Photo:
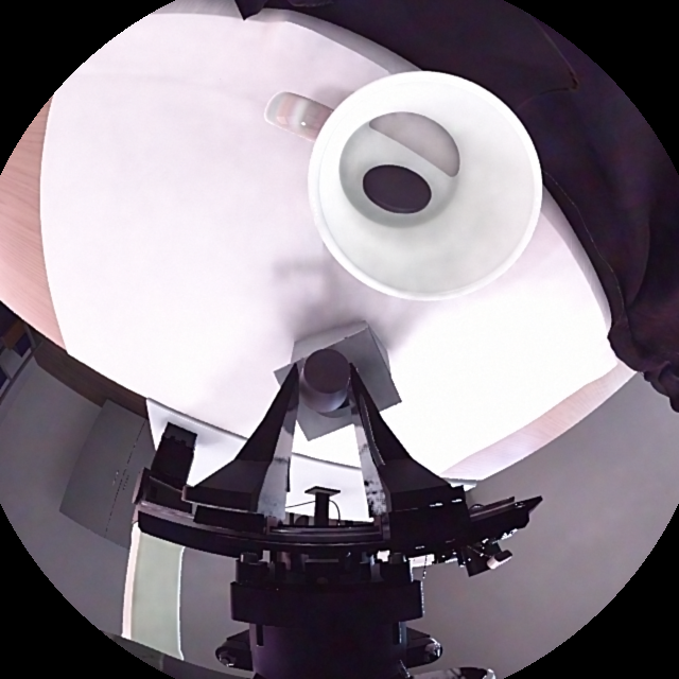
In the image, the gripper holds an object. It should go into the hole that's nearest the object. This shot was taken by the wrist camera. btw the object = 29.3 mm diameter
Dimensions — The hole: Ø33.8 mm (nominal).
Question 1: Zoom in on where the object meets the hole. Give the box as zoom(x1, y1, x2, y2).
zoom(210, 340, 360, 490)
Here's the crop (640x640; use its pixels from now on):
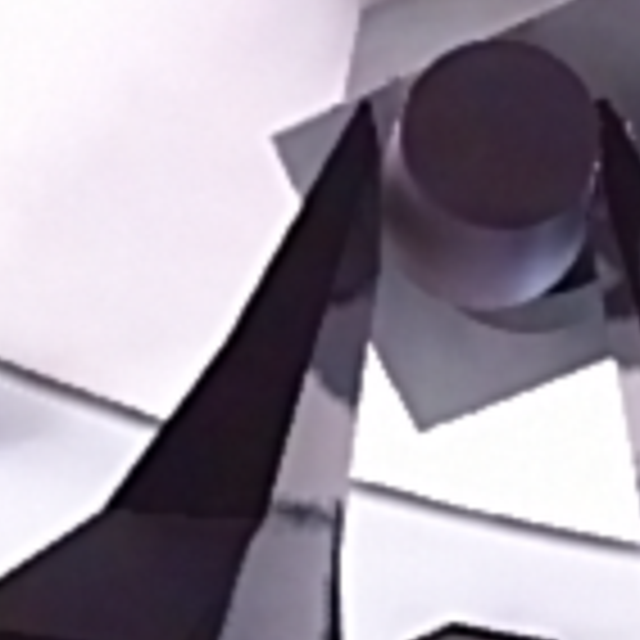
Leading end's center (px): (482, 202)
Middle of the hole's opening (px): (526, 221)
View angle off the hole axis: 13 degrees
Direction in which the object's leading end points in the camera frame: [-0.12, 0.40, 0.91]

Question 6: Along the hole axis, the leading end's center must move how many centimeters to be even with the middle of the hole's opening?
Unclear from nearly end-on: roughly 0.00 to 1.40 cm. A side view would help.
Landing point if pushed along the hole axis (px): (489, 193)

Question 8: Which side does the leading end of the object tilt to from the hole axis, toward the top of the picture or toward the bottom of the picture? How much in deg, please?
Down, 24 degrees

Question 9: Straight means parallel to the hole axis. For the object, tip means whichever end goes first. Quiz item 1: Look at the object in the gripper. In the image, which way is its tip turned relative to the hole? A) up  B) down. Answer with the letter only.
B

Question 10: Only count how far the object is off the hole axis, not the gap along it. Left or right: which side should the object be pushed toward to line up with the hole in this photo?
right

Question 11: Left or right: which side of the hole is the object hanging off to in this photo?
left

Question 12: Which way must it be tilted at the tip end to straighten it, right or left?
right

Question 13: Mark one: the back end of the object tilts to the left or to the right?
right

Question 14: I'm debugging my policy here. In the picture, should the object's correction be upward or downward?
Downward

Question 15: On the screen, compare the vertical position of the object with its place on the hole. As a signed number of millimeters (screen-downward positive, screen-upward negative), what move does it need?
+4.0 mm
